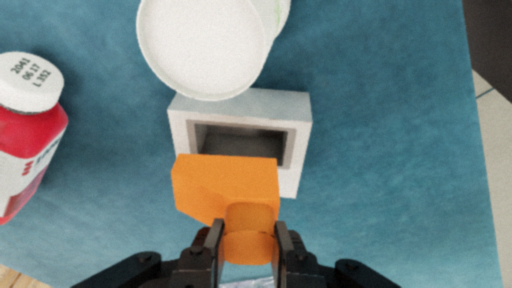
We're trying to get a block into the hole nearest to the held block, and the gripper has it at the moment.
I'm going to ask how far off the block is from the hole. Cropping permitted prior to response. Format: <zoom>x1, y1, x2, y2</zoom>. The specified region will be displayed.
<zoom>130, 70, 320, 260</zoom>
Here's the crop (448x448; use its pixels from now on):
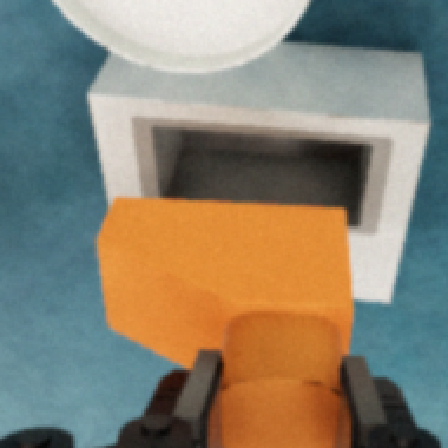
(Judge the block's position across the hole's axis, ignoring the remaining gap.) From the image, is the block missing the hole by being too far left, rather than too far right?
Yes
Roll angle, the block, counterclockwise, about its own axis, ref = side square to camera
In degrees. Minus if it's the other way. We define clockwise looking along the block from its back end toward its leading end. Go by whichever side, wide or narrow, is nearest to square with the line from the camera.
+6
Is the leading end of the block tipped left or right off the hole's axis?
Left
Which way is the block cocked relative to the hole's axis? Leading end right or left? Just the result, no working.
Left
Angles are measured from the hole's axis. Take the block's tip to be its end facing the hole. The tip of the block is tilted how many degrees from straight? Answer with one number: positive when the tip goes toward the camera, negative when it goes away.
-8°
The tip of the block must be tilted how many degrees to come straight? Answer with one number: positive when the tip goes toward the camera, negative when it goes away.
+8°
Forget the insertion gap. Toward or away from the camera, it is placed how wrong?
Too far away from the camera
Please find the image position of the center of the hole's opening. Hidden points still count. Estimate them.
[260, 179]
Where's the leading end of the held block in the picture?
[230, 246]
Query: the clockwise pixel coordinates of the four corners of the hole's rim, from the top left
[150, 125], [372, 144], [359, 227], [161, 209]
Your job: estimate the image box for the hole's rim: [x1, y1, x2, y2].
[150, 125, 372, 227]
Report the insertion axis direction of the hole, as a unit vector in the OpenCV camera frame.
[0.08, -0.65, 0.75]
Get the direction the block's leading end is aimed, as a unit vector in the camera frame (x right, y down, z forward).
[0.01, -0.56, 0.83]
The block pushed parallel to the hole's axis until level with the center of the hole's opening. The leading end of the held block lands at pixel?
[243, 182]
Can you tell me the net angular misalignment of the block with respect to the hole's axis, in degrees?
8°
